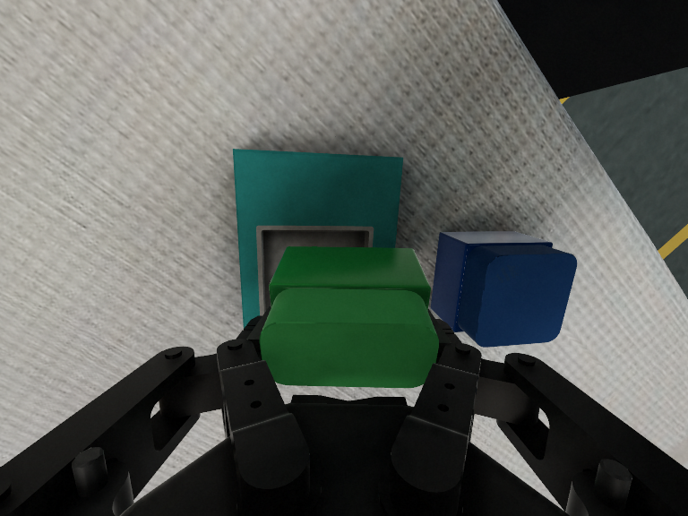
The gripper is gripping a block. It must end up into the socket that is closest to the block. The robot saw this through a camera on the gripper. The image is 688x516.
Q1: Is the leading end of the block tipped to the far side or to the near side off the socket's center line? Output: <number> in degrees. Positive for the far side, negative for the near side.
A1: -5.2

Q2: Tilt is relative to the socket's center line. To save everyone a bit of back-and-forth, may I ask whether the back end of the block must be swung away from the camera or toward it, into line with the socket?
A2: Toward

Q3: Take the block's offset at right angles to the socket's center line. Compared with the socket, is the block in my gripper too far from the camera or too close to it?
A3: It's too far from the camera.

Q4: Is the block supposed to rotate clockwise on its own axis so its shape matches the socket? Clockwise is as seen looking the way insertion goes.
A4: Yes

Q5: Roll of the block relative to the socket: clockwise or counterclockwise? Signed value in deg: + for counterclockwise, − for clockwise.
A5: 2.5

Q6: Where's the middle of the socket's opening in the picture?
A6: (316, 280)

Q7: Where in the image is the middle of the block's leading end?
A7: (349, 301)

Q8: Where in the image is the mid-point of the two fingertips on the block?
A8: (348, 326)

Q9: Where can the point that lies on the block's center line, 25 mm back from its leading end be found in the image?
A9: (348, 331)

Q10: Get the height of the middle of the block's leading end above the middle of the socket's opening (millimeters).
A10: 31.5

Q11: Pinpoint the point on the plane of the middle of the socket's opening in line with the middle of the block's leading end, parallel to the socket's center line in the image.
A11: (339, 280)

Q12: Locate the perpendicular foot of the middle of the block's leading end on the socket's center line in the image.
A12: (320, 302)

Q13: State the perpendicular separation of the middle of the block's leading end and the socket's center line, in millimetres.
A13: 15.2
